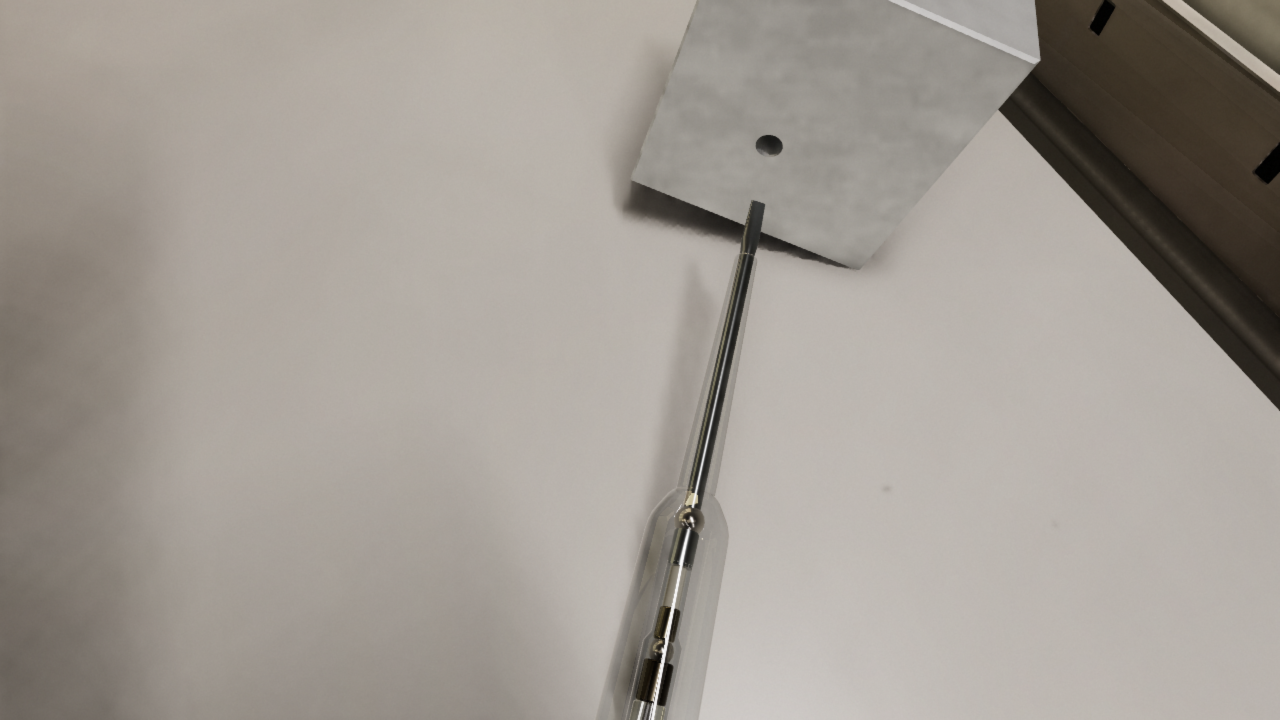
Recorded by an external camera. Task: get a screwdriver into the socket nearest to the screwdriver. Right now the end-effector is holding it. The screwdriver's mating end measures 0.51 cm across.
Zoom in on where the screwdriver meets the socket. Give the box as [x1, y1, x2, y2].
[620, 90, 880, 350]
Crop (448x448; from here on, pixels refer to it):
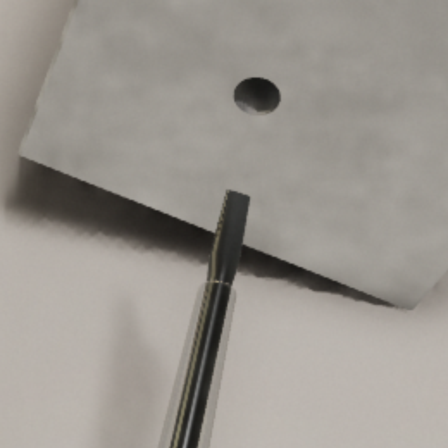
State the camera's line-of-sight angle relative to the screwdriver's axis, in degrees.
53
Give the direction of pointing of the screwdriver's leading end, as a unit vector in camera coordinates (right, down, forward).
[0.24, -0.89, 0.40]
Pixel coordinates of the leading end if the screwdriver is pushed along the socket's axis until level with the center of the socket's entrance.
(262, 87)
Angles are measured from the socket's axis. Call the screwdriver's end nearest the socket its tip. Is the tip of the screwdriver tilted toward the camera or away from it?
toward
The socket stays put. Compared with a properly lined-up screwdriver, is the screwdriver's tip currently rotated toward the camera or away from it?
The tip is rotated 10° toward the camera.
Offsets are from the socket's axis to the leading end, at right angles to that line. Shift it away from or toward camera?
Away
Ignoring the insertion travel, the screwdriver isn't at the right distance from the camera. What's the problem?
It's too close to the camera.
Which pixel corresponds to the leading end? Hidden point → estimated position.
(238, 193)
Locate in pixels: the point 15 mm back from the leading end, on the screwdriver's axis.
(215, 301)
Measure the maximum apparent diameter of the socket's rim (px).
47
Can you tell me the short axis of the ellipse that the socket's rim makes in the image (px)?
38
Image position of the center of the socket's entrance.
(256, 96)
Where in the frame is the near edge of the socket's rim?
(261, 77)
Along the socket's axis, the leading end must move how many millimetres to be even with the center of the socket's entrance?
19.3 mm
